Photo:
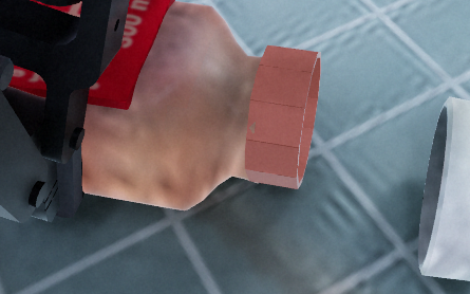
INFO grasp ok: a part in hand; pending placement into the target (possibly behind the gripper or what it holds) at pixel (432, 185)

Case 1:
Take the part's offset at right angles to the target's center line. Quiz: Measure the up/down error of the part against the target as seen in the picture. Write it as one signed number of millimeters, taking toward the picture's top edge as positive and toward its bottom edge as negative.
+11.2 mm
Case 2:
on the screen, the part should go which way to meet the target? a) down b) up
a
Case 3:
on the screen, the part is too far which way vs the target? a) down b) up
b
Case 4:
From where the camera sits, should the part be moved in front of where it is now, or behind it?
in front
